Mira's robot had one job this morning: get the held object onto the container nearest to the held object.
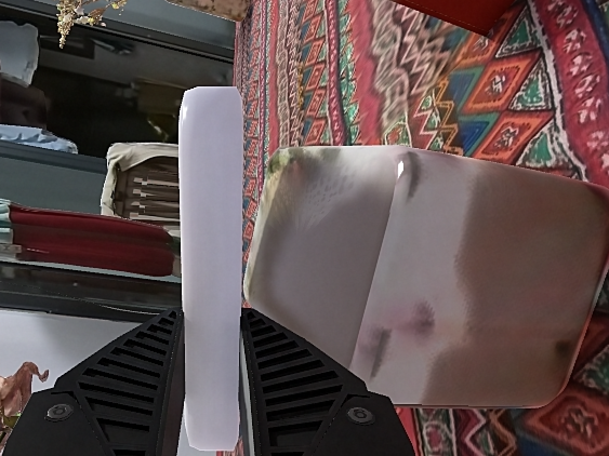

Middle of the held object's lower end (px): (232, 211)
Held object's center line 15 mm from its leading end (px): (199, 212)
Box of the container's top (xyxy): [240, 145, 414, 419]

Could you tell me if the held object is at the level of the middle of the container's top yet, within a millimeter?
No
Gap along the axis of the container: 42 mm
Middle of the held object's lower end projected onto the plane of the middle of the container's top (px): (315, 225)
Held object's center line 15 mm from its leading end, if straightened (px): (200, 206)

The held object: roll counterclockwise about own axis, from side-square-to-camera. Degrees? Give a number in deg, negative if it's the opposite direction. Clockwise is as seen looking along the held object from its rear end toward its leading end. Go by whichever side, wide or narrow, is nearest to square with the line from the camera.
-10.3

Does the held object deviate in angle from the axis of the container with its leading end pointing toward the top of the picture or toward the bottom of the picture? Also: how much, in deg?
9.4° up

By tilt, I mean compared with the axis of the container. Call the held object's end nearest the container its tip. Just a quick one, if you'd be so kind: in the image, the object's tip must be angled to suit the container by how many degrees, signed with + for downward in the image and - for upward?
+9.4°

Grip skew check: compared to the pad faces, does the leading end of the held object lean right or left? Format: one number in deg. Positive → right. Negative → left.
89.0

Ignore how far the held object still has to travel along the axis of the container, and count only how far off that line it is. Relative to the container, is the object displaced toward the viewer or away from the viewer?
Toward the viewer

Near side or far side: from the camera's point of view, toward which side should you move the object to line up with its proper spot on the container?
Far side

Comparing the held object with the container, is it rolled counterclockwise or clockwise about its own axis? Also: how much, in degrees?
3.7° clockwise

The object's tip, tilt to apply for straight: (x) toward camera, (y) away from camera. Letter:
y

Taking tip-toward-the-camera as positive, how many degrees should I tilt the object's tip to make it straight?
-13.1 degrees

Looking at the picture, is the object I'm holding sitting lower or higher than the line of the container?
higher

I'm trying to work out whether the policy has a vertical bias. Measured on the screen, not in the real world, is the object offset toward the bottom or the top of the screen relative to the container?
Top
